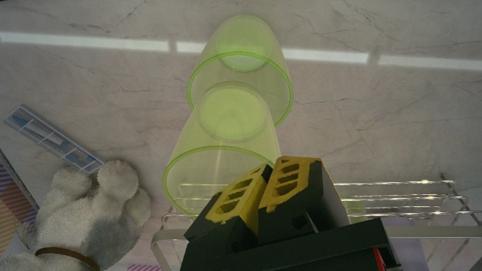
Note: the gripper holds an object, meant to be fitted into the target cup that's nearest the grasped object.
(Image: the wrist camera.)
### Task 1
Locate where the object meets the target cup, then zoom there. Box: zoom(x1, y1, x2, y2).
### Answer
zoom(110, 0, 350, 240)
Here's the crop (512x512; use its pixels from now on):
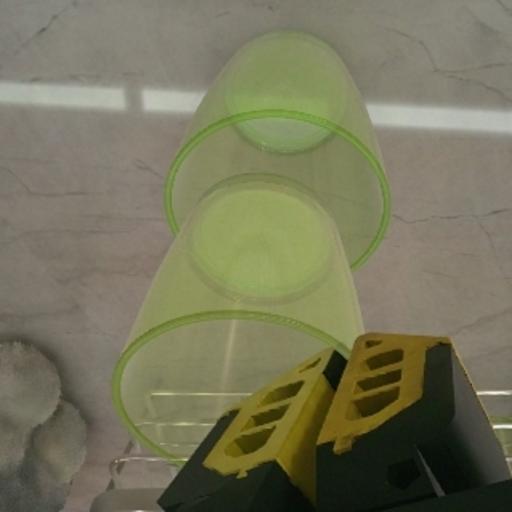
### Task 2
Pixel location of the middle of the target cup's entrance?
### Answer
(276, 213)
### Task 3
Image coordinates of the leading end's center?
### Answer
(262, 233)
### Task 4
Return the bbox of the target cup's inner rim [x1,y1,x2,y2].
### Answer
[171, 118, 383, 289]
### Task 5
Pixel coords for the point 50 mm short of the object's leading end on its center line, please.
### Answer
(251, 333)
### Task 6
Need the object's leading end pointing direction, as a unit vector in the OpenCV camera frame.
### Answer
[0.05, -0.67, 0.74]
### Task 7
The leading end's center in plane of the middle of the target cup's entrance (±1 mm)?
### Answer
no
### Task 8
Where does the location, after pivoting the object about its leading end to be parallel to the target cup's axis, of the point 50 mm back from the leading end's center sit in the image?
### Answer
(251, 336)
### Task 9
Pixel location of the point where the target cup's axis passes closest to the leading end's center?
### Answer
(275, 227)
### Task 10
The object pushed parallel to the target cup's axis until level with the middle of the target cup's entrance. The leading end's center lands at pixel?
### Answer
(264, 218)
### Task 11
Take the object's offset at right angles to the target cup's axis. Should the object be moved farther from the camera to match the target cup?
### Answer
No
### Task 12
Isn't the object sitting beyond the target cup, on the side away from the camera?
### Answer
Yes
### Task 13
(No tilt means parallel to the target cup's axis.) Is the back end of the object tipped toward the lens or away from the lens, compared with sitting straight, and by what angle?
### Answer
Toward the lens, 2°
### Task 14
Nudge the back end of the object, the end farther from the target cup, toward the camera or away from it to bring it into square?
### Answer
Away from it
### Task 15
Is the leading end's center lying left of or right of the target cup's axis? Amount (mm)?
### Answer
left, 4.5 mm
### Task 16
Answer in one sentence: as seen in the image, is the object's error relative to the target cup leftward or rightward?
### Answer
Its error is leftward.
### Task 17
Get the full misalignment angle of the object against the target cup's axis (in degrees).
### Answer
2°
